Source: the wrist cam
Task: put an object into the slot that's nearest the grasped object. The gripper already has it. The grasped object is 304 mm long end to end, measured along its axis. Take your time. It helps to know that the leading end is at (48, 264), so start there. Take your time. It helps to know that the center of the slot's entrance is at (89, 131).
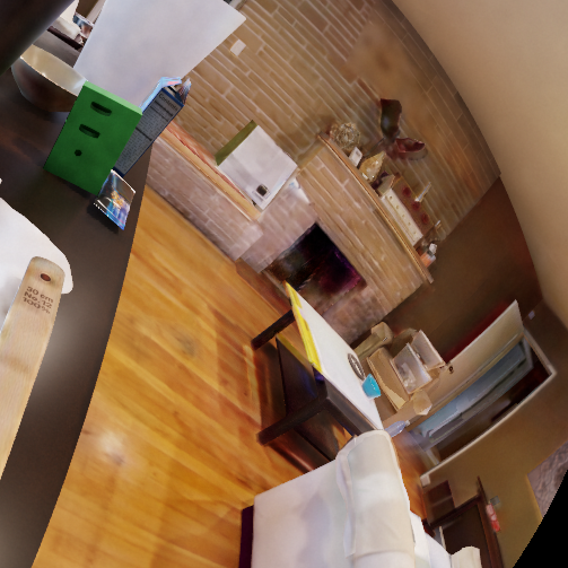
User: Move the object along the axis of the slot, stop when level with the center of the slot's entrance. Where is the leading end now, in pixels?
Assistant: (88, 136)
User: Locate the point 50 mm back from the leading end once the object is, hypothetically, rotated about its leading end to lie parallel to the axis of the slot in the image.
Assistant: (29, 322)
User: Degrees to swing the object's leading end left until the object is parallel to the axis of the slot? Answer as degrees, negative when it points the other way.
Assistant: 0
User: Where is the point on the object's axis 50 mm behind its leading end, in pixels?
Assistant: (32, 312)
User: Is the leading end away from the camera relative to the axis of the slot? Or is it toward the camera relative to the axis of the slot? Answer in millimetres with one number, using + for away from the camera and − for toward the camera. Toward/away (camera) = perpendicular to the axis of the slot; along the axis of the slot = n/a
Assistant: +5.3
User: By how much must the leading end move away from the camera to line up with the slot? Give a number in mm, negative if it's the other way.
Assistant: -5.3
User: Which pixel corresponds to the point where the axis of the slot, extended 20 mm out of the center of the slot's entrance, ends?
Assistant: (87, 137)
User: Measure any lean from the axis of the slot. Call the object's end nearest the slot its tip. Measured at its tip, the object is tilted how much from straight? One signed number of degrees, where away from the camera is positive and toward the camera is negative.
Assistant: +8°
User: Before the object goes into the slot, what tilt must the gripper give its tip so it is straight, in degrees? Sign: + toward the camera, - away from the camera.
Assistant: +8°
